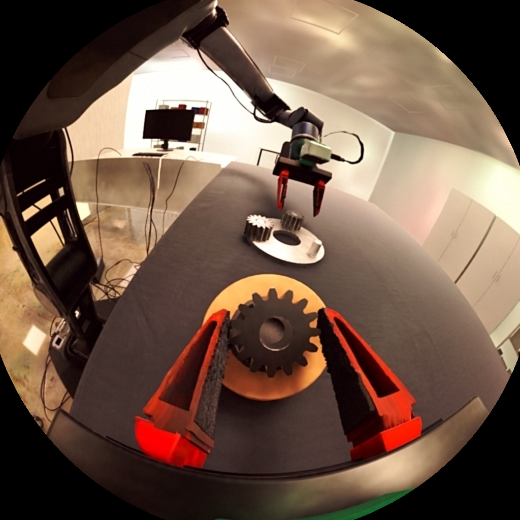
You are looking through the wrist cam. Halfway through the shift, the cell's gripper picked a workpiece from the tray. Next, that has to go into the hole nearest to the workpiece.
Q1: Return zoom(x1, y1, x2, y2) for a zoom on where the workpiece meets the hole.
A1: zoom(180, 270, 340, 430)
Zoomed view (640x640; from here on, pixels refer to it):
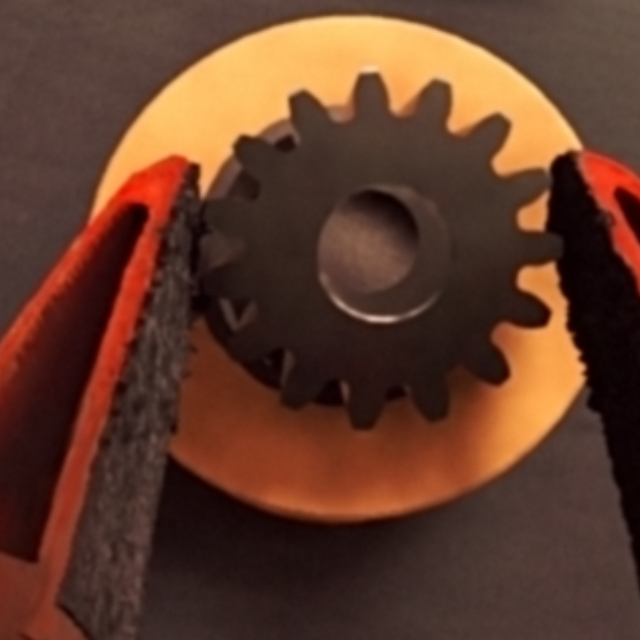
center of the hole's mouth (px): [347, 248]
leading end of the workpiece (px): [366, 240]
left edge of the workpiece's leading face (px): [218, 241]
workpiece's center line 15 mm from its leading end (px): [377, 247]
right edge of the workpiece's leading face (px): [510, 232]
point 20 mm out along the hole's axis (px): [344, 211]
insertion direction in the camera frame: [0.05, 0.58, 0.81]
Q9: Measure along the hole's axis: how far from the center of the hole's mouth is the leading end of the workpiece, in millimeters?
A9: Can't tell exactly when looking along the axis: probably 0 to 10 mm. A side view would settle it.
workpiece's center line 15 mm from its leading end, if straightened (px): [367, 211]
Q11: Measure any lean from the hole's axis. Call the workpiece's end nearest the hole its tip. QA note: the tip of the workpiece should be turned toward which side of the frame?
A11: Right
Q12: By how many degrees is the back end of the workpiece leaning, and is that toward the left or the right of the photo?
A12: 4°, toward the right.
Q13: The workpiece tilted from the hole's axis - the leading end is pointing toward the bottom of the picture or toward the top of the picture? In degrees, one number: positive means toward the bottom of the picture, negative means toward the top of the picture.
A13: -18
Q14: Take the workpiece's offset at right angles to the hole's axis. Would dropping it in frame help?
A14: No
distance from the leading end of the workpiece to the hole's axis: 3 mm
